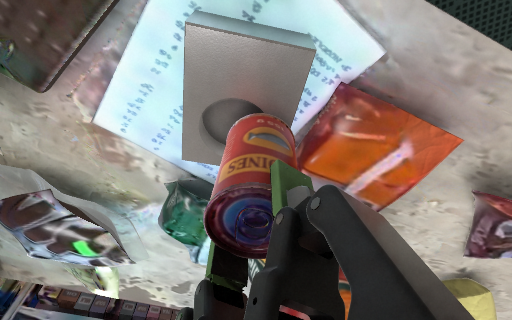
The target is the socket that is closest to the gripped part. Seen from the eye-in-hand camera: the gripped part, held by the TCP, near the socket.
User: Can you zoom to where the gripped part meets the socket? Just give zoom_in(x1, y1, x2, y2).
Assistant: zoom_in(100, 50, 320, 270)
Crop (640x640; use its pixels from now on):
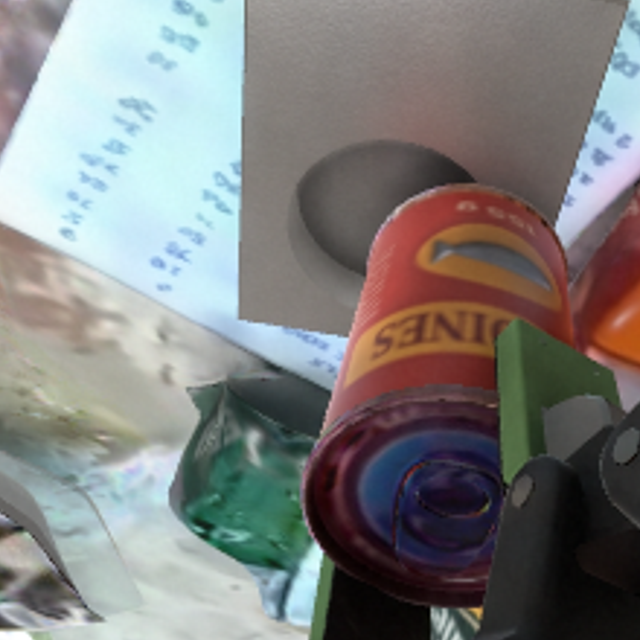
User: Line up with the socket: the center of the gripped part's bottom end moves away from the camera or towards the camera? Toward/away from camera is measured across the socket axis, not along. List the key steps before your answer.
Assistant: Leading end at (467, 276), socket at (391, 235)
Gap along the axis ≈ 3.5 mm
Pushed straight in, it lands at (467, 269)
Its miss has a component of 27.1 px away from the camera
Scale that way ≈ 3.02 px/mm
Offset = 27.1 / 3.02 = 9.0 mm
=> Towards
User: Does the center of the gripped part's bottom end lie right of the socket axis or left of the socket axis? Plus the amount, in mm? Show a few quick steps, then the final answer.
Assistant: Leading end at (467, 276), socket at (391, 235)
Gap along the axis ≈ 3.5 mm
Pushed straight in, it lands at (467, 269)
Its miss has a component of 78.5 px right
Scale that way ≈ 3.68 px/mm
Offset = 78.5 / 3.68 = 21.3 mm
=> 21.3 mm right
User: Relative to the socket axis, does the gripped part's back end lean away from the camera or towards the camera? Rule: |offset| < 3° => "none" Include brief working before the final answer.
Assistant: Leading end at (467, 276)
50 mm back along its center line: (457, 390)
If it were straight, that would be at (465, 411)
The difference has a component of 18.6 px towards the camera
At about 3.17 px/mm, that's 18.6 / 3.17 = 5.9 mm
Its back end leans asin(5.9 / 50) = 7° that way, so its leading end points away from the camera
=> Towards
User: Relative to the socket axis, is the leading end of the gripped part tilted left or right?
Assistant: Right
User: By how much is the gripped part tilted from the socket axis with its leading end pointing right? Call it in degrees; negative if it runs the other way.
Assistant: 3
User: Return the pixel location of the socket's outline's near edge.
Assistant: (395, 140)
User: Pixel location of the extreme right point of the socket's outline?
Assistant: (495, 244)
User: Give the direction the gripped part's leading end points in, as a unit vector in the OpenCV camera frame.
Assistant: [0.06, -0.54, 0.84]
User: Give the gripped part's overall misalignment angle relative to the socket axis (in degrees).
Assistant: 7
